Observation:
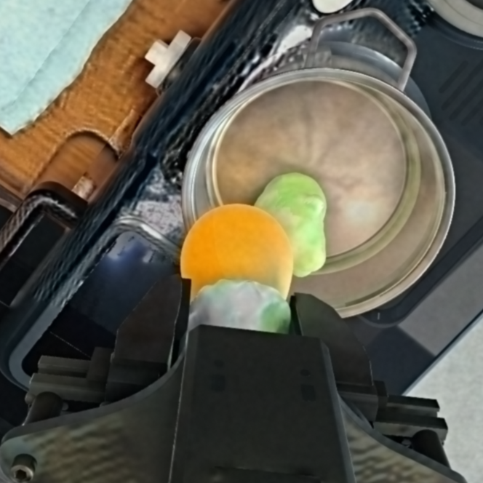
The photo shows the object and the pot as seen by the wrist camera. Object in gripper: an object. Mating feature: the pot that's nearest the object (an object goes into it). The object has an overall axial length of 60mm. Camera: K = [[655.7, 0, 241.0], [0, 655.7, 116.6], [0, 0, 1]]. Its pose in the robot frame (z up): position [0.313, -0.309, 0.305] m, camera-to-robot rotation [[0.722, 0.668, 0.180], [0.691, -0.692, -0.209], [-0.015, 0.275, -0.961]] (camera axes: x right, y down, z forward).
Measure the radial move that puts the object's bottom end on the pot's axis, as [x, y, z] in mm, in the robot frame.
[10.8, 31.5, 0.0]
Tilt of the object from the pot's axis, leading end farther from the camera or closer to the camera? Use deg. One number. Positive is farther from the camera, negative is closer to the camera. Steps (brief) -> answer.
If it were straight, the object would be seen about 27° from end-on
It's seen about 28° from end-on
Its back end leans 28 - 27 = 1° farther from the camera, so its leading end points closer to the camera
Answer: -1
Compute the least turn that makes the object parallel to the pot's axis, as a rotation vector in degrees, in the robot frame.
[0, -1, 0]
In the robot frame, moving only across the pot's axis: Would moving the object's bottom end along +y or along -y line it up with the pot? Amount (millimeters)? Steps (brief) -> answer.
Move right ≈ 30.9 mm, along [0.65, 0.76, 0.00]
Move farther from the camera ≈ -12.4 mm, along [0.76, -0.65, 0.00]
y: 30.9 × 0.76 + -12.4 × -0.65 = 31.5 mm
Answer: +y, 31.5 mm
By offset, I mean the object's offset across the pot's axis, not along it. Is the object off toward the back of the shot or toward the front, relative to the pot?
Toward the back
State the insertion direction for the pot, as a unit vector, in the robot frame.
[0.00, 0.00, -1.00]
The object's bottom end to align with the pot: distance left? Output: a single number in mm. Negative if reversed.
-30.9
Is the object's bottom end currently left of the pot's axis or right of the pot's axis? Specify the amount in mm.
left, 30.9 mm
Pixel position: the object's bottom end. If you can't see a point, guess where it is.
(236,249)
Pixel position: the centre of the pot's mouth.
(318,201)
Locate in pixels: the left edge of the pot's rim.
(189,212)
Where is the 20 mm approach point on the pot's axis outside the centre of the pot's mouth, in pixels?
(323,225)
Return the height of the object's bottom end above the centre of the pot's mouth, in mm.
7.6 mm
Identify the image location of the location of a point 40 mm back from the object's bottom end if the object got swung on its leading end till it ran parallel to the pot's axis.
(233,310)
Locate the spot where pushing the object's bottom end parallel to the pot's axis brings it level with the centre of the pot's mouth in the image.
(237,239)
